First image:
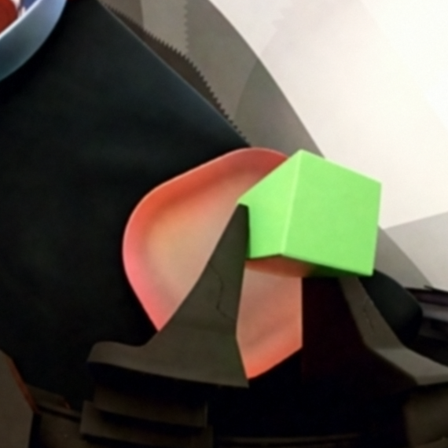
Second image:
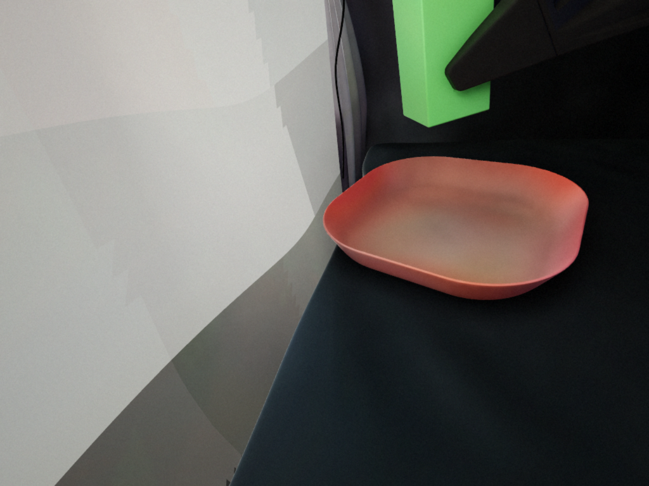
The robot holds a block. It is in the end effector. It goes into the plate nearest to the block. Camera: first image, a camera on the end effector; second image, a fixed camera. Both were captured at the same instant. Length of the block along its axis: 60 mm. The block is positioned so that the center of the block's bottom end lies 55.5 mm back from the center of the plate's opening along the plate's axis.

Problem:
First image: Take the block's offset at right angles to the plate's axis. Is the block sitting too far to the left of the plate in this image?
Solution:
Yes
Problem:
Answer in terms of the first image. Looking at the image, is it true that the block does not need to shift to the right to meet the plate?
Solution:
No
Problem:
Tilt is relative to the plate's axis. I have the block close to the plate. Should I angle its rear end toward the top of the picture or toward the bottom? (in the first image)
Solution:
Bottom
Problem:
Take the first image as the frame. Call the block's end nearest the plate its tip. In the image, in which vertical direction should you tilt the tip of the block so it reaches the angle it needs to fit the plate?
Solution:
Up
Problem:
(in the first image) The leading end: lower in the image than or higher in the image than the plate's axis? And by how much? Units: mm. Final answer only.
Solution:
higher, 14.8 mm
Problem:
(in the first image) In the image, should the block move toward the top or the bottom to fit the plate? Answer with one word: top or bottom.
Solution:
bottom
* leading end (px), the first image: [261, 238]
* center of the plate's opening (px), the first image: [247, 265]
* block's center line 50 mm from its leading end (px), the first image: [320, 220]
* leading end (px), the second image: [443, 113]
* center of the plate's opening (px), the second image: [447, 201]
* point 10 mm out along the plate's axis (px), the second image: [448, 185]
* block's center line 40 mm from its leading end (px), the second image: [440, 12]
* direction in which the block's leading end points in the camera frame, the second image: [0.23, 0.81, 0.55]
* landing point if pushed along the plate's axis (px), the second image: [436, 214]
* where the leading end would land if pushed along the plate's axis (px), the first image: [233, 241]
